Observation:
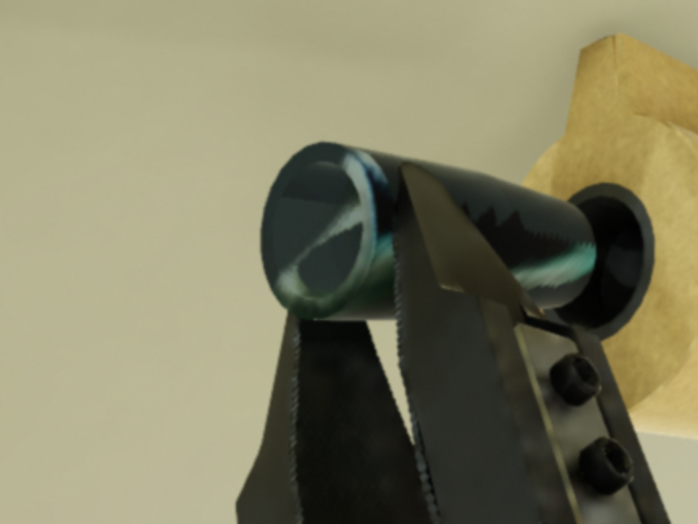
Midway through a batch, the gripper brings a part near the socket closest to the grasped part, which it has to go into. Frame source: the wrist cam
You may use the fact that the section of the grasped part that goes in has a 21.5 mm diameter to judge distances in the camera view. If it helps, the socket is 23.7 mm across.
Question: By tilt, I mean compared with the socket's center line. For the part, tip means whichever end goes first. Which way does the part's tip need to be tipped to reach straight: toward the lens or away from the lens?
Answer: Toward the lens, by 11°.
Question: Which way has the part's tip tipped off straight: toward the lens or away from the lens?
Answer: Away from the lens, by 11°.
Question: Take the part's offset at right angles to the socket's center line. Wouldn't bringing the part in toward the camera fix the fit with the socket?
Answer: Yes
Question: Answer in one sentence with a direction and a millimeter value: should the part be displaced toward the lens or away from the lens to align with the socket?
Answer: It should be displaced 2.4 mm toward the lens.
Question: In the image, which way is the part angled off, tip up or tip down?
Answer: Tip up
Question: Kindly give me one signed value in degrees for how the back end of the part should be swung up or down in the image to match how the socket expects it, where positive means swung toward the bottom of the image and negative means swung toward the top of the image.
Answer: -6°
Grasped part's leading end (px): [550, 253]
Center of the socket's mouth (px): [592, 261]
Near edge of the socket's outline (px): [640, 275]
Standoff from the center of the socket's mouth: 7.8 mm
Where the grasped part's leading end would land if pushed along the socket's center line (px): [582, 261]
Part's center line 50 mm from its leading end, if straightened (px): [296, 183]
